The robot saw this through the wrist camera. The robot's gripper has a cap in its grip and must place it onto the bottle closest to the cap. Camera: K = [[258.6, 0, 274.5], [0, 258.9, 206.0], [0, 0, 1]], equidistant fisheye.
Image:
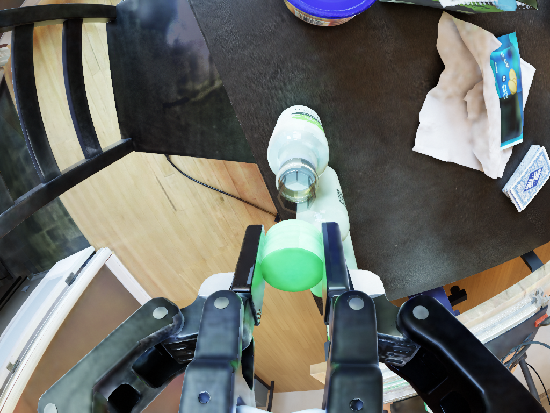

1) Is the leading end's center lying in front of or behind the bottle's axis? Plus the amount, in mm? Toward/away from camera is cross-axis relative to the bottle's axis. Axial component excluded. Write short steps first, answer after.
Leading end at (293, 242), bottle at (296, 197)
Gap along the axis ≈ 31.9 mm
Pushed straight on, it lands at (295, 205)
Its miss has a component of 7.7 px away from the viewer
Scale that way ≈ 1.62 px/mm
Offset = 7.7 / 1.62 = 4.8 mm
Answer: behind, 4.8 mm
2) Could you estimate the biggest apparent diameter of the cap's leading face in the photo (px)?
58 px
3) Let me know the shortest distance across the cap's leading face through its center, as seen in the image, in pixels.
45 px
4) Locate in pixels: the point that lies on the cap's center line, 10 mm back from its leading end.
(293, 258)
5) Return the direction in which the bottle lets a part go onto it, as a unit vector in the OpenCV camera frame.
[0.09, -0.52, 0.85]
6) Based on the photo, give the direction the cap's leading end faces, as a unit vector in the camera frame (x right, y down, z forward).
[0.09, -0.53, 0.84]
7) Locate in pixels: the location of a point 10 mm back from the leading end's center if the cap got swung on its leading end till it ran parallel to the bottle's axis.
(293, 258)
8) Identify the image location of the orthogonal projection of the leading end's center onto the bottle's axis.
(294, 234)
